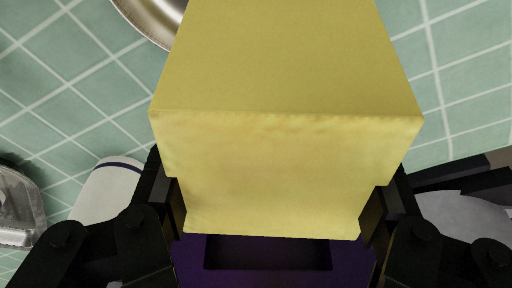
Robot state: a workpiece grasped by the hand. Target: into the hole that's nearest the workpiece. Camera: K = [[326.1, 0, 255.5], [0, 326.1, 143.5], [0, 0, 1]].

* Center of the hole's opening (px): (267, 215)
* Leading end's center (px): (270, 171)
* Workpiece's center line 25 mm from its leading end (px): (273, 135)
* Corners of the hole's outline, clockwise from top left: (213, 171), (318, 172), (333, 270), (202, 269)
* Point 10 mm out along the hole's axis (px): (267, 206)
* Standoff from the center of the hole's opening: 58 mm
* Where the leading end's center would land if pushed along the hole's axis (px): (265, 228)
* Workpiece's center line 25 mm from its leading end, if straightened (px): (273, 134)
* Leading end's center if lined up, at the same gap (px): (271, 156)
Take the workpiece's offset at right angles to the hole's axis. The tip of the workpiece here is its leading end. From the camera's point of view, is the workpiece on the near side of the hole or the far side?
The near side.
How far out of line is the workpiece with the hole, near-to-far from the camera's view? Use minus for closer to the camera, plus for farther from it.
-9 mm
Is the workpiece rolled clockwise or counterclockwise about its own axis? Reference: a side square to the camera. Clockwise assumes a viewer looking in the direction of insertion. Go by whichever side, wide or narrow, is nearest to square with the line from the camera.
Counterclockwise
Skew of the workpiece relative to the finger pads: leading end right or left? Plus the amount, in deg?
0°
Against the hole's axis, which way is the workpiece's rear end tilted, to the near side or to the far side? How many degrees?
1° to the near side
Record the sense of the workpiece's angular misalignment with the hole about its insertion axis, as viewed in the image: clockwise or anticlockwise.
clockwise
